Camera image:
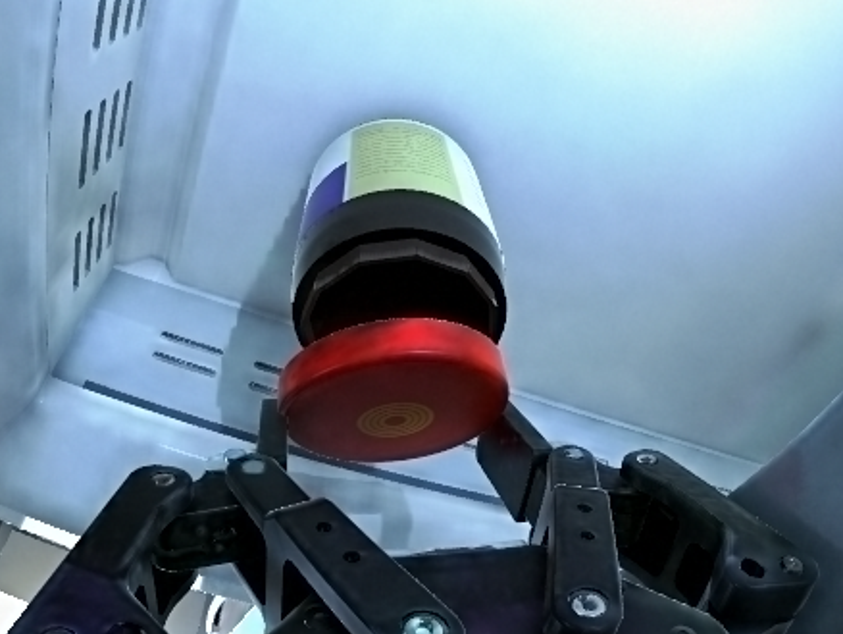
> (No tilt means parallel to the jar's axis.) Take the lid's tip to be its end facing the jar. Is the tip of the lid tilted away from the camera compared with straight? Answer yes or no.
no
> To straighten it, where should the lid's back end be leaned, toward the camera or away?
It should be leaned toward the camera.
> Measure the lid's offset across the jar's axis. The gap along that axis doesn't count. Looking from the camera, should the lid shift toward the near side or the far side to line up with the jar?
Near side
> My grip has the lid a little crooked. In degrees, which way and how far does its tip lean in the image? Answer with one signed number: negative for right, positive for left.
6°
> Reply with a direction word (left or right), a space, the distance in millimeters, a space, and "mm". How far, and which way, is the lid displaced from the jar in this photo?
left 2 mm
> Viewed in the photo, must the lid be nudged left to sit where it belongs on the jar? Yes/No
No
